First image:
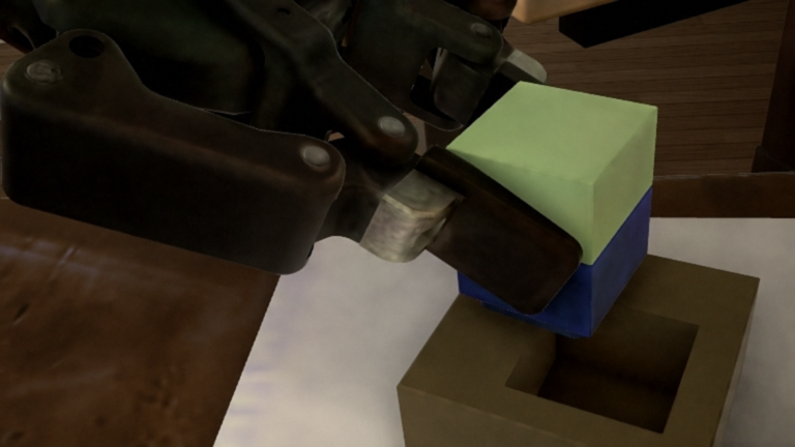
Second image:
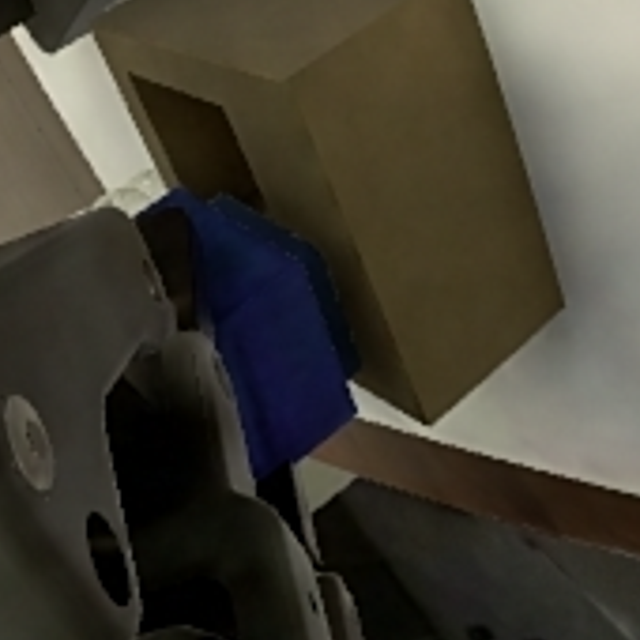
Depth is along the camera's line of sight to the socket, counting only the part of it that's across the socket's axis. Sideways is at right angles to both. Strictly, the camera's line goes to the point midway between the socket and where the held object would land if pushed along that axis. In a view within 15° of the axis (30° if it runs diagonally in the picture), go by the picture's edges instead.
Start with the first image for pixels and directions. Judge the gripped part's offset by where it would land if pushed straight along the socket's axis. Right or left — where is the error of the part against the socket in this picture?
Left
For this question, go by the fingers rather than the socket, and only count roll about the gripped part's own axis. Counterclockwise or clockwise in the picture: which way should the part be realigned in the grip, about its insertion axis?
counterclockwise
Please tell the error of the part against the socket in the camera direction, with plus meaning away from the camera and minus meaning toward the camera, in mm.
+18.9 mm
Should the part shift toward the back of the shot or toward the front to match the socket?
Toward the front
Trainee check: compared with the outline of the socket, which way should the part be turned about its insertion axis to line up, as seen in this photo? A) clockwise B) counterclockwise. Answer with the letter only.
B
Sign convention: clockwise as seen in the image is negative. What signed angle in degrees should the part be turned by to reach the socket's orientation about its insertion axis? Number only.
7
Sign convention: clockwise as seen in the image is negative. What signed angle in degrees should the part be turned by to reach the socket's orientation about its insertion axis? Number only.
7
